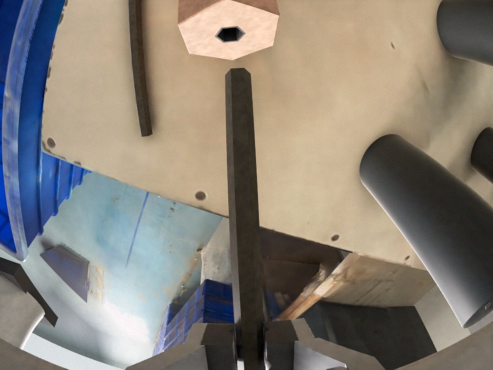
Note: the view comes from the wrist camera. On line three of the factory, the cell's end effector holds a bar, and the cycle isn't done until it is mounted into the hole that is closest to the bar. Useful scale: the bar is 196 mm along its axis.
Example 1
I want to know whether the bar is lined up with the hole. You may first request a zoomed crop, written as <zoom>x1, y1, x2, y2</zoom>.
<zoom>140, 0, 320, 180</zoom>
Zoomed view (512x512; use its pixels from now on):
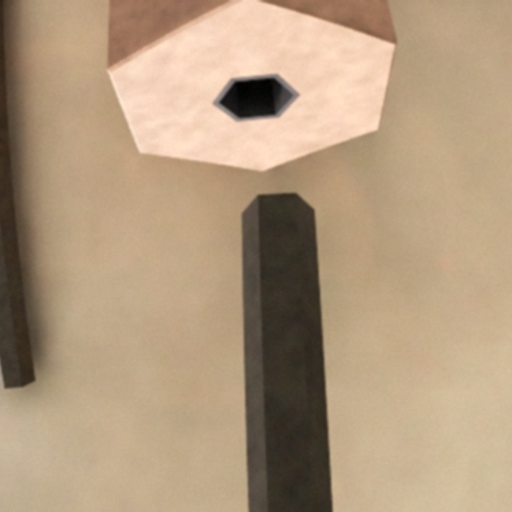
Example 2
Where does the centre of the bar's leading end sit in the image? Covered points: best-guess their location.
(278, 211)
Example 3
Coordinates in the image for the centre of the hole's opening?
(256, 98)
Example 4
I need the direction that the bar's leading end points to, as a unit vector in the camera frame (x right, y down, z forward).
[-0.05, -0.99, 0.14]
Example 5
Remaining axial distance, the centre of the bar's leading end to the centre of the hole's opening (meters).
0.024 m
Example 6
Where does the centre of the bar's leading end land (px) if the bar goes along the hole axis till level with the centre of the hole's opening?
(263, 80)
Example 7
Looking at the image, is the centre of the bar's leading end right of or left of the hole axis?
right
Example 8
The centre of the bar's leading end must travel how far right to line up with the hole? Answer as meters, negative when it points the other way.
-0.001
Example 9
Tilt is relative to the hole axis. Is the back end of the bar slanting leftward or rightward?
It slants leftward.
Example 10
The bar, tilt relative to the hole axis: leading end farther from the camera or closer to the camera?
farther
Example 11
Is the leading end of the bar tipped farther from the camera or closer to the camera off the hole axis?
farther
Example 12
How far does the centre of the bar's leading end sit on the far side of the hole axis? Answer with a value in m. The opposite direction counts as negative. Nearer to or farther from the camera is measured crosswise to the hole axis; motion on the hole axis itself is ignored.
-0.005
